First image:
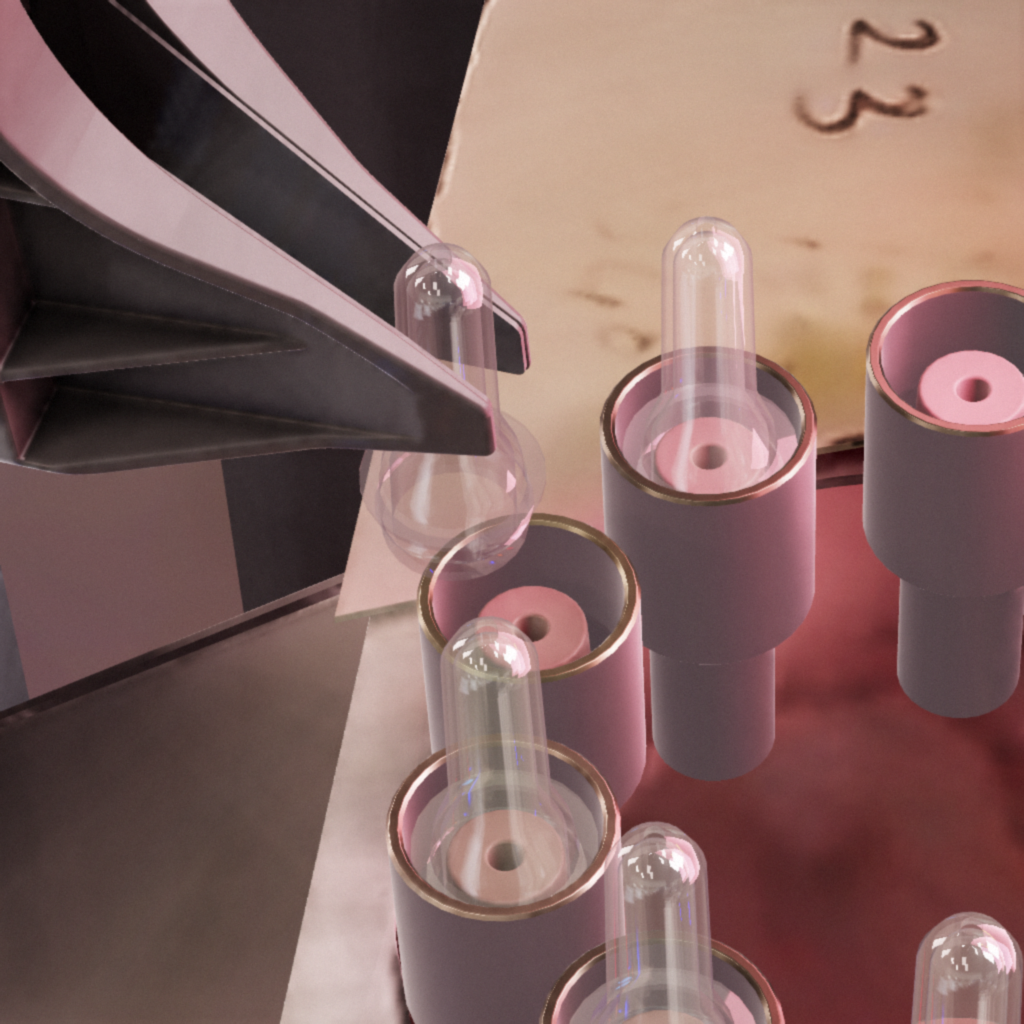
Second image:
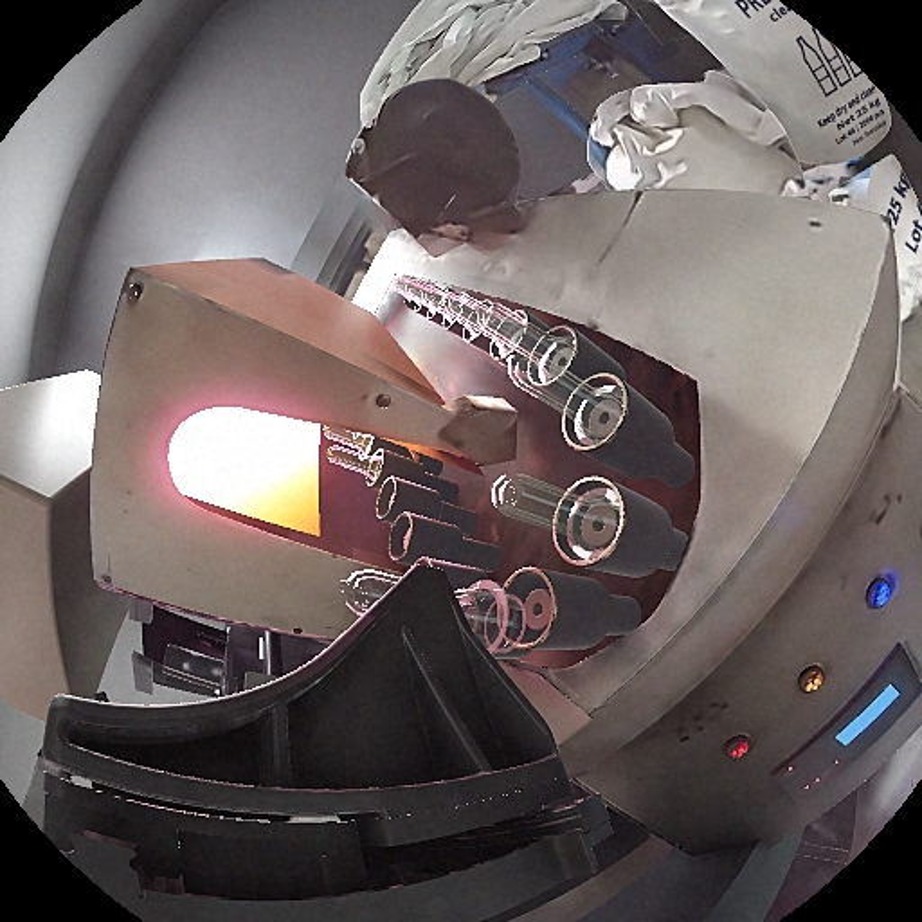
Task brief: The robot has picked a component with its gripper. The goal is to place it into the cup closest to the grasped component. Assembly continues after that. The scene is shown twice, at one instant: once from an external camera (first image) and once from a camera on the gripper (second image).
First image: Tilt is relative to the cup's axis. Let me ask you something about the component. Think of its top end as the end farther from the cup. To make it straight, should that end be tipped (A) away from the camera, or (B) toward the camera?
A
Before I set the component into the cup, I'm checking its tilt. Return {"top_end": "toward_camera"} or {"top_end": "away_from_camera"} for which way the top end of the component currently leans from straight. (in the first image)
{"top_end": "toward_camera"}
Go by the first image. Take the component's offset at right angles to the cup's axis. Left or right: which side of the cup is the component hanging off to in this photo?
left
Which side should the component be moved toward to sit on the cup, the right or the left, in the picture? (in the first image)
right
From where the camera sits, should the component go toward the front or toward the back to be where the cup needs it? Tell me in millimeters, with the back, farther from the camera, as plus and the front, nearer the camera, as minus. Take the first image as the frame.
-1.5 mm
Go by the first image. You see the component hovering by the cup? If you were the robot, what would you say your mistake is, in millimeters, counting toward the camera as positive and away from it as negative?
-1.5 mm
